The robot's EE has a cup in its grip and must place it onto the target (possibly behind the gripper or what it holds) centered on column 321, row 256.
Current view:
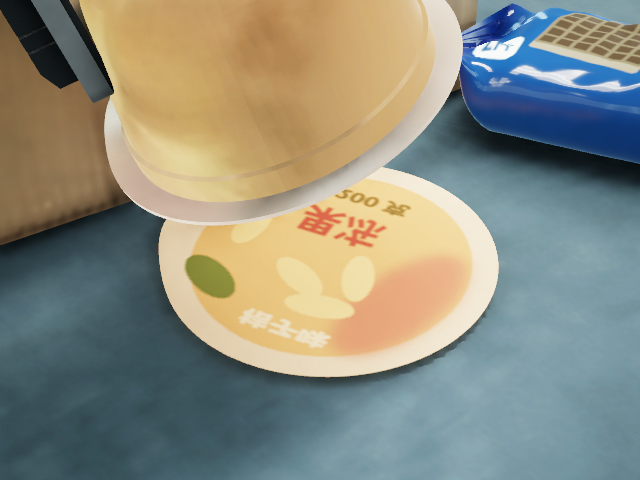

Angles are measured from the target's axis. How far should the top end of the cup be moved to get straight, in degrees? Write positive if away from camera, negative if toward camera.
+5°

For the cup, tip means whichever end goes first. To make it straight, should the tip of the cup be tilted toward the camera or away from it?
The tip should be tilted 5° toward the camera.

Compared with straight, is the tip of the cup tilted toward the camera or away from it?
The tip is tilted 5° away from the camera.

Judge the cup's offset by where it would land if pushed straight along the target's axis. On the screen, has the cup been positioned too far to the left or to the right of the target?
It has been positioned too far to the left.

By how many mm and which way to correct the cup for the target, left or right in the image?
10.5 mm right

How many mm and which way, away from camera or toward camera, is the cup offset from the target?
2.5 mm toward the camera.

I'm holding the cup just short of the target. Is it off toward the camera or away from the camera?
It's off toward the camera.

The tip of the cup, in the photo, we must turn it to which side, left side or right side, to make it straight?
left

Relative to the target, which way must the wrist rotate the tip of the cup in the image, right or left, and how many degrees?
Left, 18 degrees

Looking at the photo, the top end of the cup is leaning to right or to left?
left
